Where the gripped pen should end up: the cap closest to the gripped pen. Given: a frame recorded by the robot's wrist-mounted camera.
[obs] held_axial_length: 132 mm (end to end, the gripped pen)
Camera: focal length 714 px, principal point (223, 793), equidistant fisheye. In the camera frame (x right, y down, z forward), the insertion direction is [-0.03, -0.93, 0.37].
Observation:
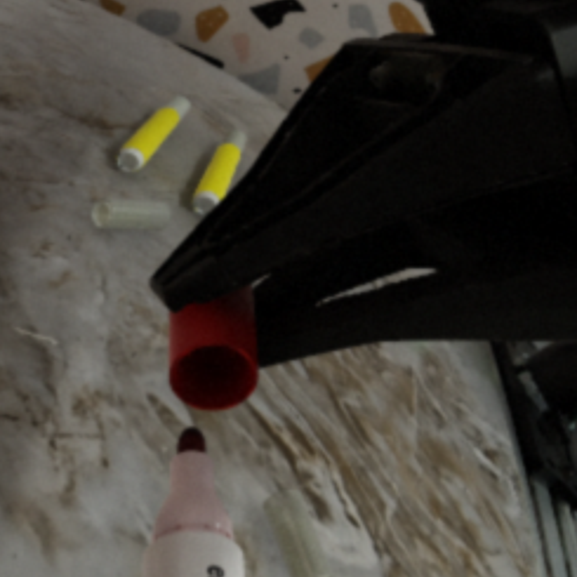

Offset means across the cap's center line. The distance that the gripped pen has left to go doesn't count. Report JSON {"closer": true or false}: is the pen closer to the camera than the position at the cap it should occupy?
{"closer": false}
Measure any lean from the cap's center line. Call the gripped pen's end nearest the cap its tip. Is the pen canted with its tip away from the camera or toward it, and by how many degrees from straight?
Tip toward the camera, 10°
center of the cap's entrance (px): (213, 377)
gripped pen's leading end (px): (191, 428)
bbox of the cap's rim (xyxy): [174, 347, 252, 407]
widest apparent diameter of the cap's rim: 78 px
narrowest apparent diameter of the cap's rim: 60 px
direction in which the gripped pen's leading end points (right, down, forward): [-0.03, -0.98, 0.20]
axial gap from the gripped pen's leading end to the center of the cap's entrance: 0.0074 m
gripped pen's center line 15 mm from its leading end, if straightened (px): (192, 486)
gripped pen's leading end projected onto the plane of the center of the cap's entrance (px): (191, 403)
